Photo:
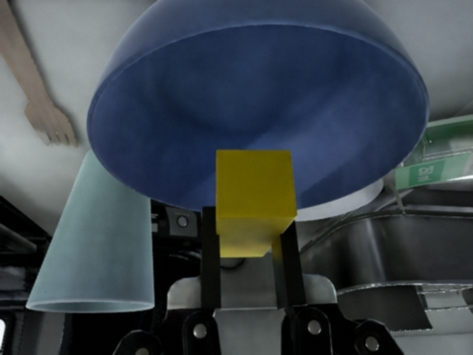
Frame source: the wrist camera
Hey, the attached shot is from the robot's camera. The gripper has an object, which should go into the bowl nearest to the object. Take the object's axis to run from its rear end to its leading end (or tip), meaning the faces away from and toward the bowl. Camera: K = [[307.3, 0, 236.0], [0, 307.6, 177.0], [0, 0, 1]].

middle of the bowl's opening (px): (254, 158)
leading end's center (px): (244, 190)
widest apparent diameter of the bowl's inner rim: 331 px
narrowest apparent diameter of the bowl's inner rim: 187 px
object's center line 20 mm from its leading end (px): (245, 233)
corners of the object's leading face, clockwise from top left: (216, 148), (291, 149), (260, 215), (216, 215)
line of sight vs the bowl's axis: 59.2°
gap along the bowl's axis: 27 mm
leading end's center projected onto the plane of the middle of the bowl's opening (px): (241, 142)

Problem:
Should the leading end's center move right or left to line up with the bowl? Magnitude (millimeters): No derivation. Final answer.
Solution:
right, 6 mm

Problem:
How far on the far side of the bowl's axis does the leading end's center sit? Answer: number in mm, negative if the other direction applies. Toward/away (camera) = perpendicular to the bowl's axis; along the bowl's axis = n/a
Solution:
-17

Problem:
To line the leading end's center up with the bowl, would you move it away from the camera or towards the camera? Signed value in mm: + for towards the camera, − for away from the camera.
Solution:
-17

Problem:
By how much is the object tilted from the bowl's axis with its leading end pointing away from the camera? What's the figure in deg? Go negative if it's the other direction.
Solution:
-4.3

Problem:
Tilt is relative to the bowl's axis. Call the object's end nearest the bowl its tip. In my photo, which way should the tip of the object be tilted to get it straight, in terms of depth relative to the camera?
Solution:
Away from the camera
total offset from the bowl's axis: 18 mm
